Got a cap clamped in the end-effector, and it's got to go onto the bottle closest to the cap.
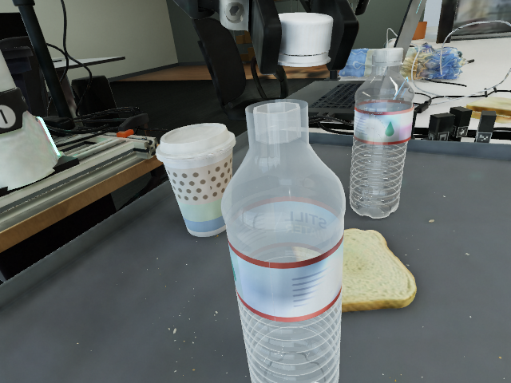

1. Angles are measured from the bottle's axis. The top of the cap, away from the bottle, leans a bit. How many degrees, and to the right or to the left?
5° to the right
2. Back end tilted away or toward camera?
toward
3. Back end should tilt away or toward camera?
away
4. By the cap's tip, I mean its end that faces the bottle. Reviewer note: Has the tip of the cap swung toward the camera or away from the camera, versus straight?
The tip has swung 8° away from the camera.
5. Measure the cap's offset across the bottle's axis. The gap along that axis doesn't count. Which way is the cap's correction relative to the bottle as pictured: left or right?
Left
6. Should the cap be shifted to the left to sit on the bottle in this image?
Yes
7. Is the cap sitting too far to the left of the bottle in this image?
No
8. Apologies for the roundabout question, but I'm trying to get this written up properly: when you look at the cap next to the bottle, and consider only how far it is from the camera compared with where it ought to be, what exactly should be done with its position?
Move it closer to the camera
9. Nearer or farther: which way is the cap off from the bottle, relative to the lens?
Farther
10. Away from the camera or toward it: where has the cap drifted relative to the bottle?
Away from it
